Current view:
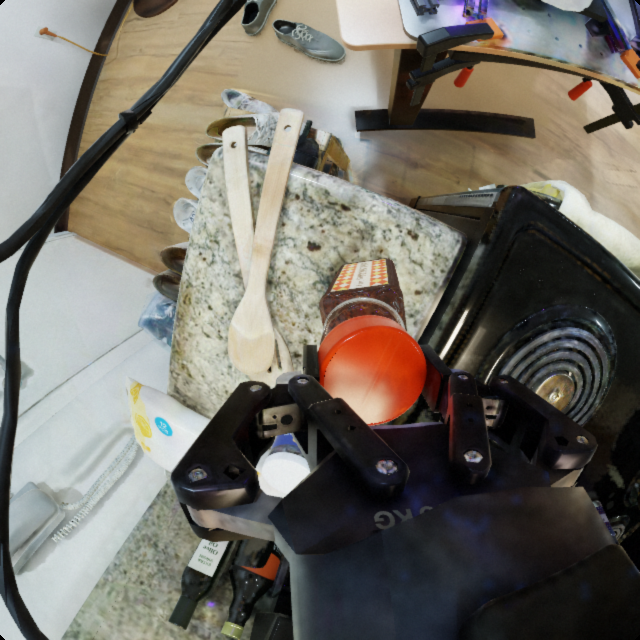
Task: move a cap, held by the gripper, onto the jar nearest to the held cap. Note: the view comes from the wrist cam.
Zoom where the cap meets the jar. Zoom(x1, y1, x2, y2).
zoom(300, 270, 480, 450)
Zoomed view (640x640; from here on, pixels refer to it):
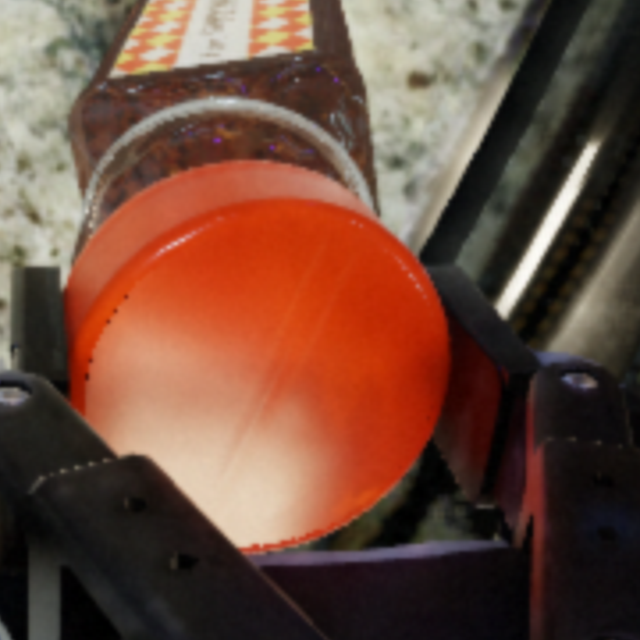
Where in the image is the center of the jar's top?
(220, 293)
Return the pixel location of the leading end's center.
(236, 332)
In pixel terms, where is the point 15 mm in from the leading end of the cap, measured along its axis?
(256, 374)
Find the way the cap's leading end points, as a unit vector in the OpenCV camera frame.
[-0.06, -0.26, 0.96]
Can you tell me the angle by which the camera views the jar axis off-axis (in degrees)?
27
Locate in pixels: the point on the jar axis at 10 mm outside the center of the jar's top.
(216, 322)
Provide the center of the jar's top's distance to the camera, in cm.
18.1 cm
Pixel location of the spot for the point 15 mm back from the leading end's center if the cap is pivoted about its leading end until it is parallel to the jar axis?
(230, 383)
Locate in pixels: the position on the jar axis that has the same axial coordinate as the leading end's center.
(216, 325)
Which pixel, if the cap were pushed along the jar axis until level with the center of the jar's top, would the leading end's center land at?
(239, 300)
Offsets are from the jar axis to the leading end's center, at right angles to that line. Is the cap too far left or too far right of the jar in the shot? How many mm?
Right, 3.2 mm
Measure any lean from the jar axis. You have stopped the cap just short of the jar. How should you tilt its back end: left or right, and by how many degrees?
Left, 13°
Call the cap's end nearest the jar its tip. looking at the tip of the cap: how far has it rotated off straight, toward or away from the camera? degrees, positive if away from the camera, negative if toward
+7°
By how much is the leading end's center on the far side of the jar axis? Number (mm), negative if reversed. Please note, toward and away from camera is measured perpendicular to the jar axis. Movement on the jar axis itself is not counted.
1.0
